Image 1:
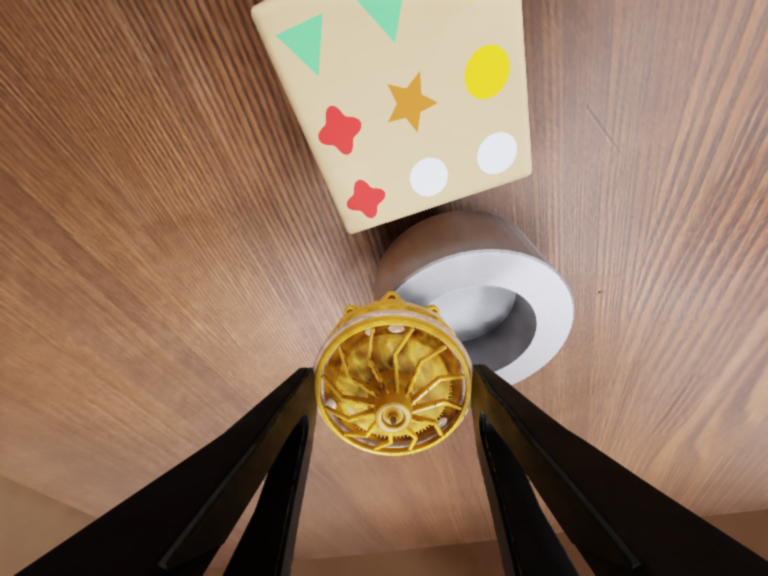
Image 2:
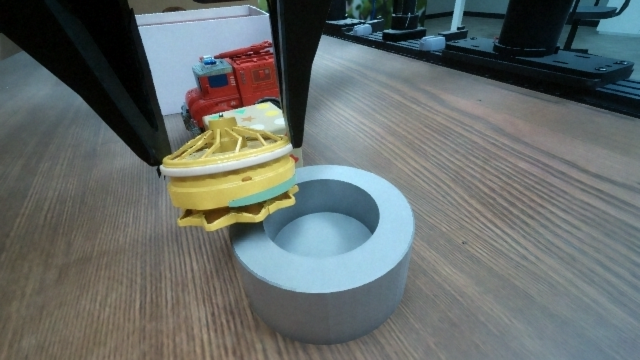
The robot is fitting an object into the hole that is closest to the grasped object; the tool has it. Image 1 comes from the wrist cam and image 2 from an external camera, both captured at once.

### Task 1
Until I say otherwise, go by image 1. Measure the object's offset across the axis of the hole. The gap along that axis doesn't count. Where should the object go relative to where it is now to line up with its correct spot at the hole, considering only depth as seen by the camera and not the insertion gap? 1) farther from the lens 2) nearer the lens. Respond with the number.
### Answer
1
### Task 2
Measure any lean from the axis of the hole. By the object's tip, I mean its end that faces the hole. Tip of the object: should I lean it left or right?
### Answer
Right.
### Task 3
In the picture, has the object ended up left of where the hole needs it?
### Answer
Yes
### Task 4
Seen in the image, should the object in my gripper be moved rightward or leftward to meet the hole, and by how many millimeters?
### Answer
Rightward, 32 mm
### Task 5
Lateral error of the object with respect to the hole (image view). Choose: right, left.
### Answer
Left
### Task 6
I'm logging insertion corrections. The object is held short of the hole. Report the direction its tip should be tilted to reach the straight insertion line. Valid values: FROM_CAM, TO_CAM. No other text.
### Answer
TO_CAM
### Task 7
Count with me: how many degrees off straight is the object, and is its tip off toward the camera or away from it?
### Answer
19 degrees, away from the camera.
